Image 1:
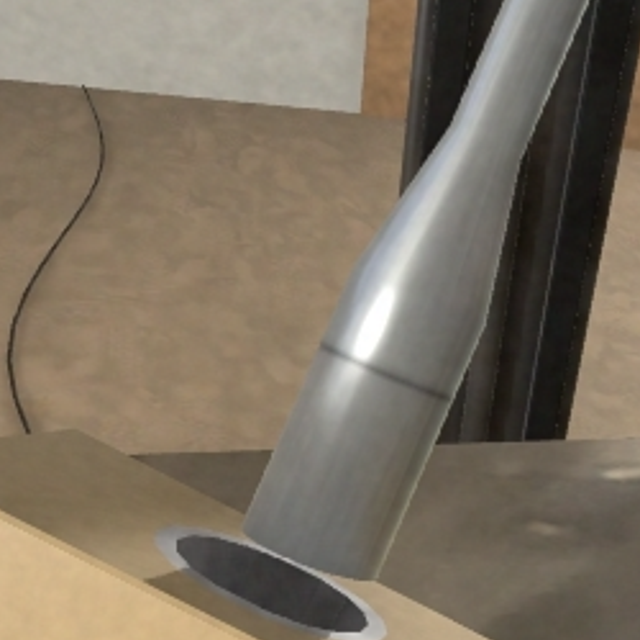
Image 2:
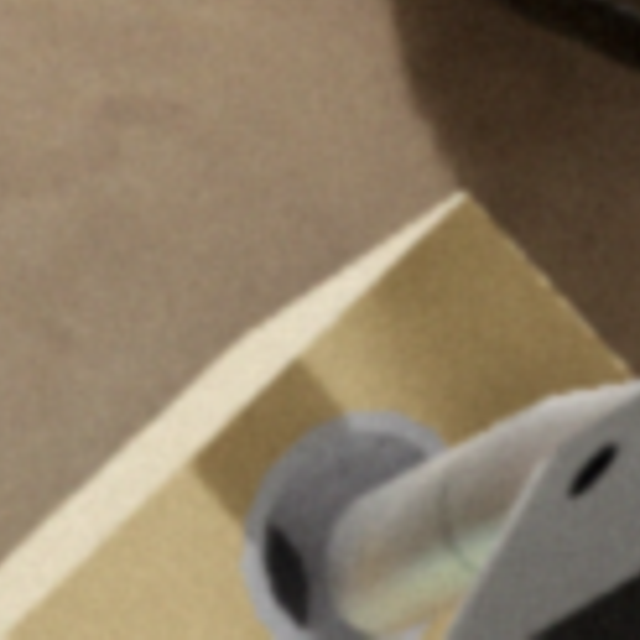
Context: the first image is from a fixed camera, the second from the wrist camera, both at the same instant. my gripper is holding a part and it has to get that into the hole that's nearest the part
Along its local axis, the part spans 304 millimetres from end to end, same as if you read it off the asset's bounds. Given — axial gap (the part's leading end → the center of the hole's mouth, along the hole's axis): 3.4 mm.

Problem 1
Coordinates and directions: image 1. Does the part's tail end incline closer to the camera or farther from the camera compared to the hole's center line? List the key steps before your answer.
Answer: If it were straight, the part would be seen about 75° from end-on
It's seen about 79° from end-on
Its tail end leans 79 - 75 = 4° farther from the camera, so its leading end points closer to the camera
Answer: Farther
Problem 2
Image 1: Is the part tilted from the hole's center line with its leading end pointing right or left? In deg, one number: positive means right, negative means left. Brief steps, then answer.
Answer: Leading end at (309,554)
50 mm back along its center line: (481,120)
If it were straight, that would be at (526,138)
The difference has a component of 48.5 px left
At about 9.63 px/mm, that's 48.5 / 9.63 = 5.0 mm
Its tail end leans asin(5.0 / 50) = 6° that way, so its leading end points right
Answer: +6
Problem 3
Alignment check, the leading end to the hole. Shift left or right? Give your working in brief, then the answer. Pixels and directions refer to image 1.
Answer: Leading end at (309,554), hole at (274,583)
Gap along the axis ≈ 3.4 mm
Pushed straight in, it lands at (294,583)
Its miss has a component of 17.8 px right
Scale that way ≈ 9.73 px/mm
Offset = 17.8 / 9.73 = 1.8 mm
Answer: Left
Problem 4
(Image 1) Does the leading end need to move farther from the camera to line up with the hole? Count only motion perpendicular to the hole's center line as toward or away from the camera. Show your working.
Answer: Image 1: leading end at (309,554), hole at (274,583)
Image 2: leading end at (389,560), hole at (361,535)
Let g be the gap along the axis, d the offset away from image 1's camera, and s the offset to the right in image 1
s ≈ 1.8 mm
In image 1 it looks 4.1 mm out along the axis: 0.96 g + 0.29 d = 4.1
In image 2 it looks 3.5 mm across the axis (down is positive): 0.89 d + 0.45 s = 3.5
Solving: g = 3.4 mm, d = 3.0 mm
Answer: No
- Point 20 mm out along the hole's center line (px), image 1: (363,412)
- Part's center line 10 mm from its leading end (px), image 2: (446,531)
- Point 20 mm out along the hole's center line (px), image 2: (454,484)
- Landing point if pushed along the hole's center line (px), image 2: (374,568)
